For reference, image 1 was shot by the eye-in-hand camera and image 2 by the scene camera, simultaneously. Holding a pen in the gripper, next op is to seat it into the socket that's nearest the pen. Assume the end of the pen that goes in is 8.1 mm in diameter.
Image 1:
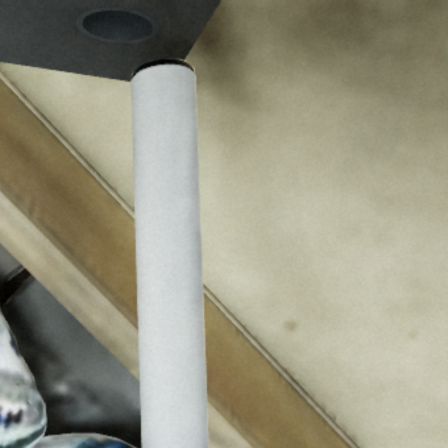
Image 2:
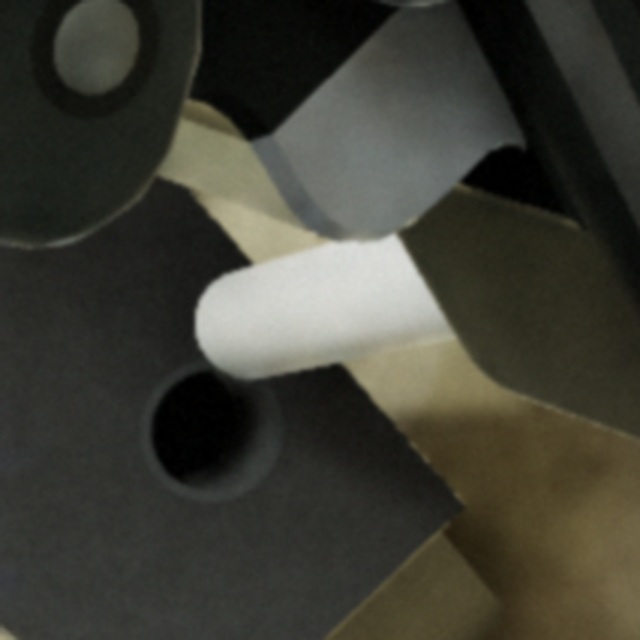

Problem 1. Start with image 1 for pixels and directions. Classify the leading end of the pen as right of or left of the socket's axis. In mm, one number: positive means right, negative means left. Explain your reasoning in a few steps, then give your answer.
Leading end at (162, 69), socket at (117, 26)
Gap along the axis ≈ 7.4 mm
Pushed straight in, it lands at (170, 13)
Its miss has a component of 51.1 px right
Scale that way ≈ 7.75 px/mm
Offset = 51.1 / 7.75 = 6.6 mm
So: 6.6

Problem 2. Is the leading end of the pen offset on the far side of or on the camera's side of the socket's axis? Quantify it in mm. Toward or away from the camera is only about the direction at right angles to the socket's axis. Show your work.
Image 1: leading end at (162, 69), socket at (117, 26)
Image 2: leading end at (242, 326), socket at (212, 430)
Let g be the gap along the axis, d the offset away from image 1's camera, and s the offset to the right in image 1
s ≈ 6.6 mm
In image 1 it looks 4.6 mm out along the axis: 0.92 g + 0.4 d - 0.01 s = 4.6
In image 2 it looks -0.6 mm out along the axis: 0.26 g + 0.9 d + 0.34 s = -0.6
Solving: g = 7.4 mm, d = -5.3 mm
So: camera's side, 5.3 mm

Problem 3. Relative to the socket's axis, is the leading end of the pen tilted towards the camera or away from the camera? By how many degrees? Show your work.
If it were straight, the pen would be seen about 68° from end-on
It's seen about 68° from end-on
Its rear end leans 68 - 68 = 0°
So: 0°
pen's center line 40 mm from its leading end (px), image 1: (172, 377)
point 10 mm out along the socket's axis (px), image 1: (106, 98)
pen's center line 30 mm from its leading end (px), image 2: (403, 286)
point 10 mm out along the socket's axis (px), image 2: (247, 442)
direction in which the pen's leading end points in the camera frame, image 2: [-0.56, 0.08, 0.82]
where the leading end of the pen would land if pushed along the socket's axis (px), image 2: (216, 321)

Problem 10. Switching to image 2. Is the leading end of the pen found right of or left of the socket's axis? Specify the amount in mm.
right, 0.5 mm

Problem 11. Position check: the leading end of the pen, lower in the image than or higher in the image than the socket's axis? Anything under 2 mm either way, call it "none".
higher

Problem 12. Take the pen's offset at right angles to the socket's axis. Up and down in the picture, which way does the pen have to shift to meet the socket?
Down
